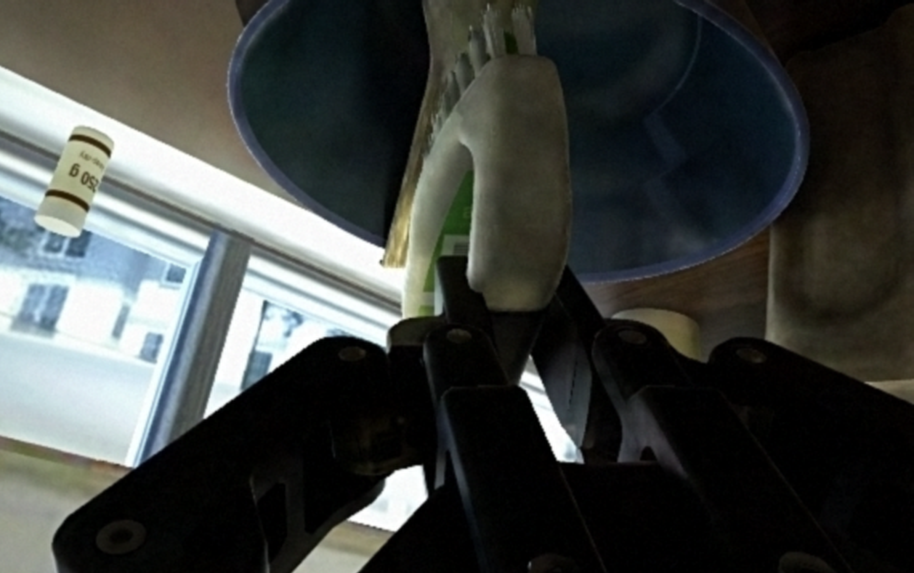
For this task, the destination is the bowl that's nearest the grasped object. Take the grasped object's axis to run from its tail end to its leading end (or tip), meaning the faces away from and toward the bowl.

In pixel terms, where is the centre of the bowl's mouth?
(497, 171)

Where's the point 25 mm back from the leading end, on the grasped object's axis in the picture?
(487, 222)

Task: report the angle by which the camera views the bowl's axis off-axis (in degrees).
59

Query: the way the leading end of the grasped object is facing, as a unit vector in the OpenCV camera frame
[0.00, -0.87, 0.50]

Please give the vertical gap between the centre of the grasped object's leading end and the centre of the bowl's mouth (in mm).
14.2

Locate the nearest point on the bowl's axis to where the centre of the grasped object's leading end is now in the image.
(490, 210)

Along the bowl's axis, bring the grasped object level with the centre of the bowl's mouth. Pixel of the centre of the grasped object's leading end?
(491, 104)

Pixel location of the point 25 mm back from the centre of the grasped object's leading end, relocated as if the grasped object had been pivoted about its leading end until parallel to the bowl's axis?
(466, 230)

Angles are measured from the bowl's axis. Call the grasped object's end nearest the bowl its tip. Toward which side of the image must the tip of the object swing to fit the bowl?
Right

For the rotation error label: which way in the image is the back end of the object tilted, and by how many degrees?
Right, 12°

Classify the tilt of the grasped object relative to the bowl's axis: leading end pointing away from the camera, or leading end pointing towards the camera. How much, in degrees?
11 degrees away

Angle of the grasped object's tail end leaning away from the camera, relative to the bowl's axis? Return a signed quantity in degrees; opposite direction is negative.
-11

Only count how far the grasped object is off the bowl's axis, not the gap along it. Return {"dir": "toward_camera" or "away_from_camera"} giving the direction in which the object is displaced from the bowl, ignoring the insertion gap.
{"dir": "toward_camera"}
